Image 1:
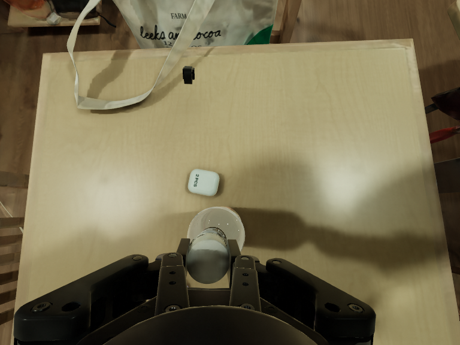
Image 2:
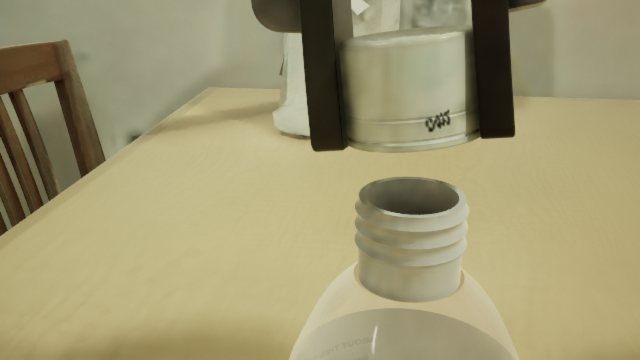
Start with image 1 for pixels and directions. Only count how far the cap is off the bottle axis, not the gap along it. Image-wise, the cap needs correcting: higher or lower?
Higher
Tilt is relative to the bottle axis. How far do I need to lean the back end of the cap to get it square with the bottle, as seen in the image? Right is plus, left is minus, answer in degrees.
-7.1°
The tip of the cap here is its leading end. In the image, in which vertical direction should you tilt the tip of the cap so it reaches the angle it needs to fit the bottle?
Down
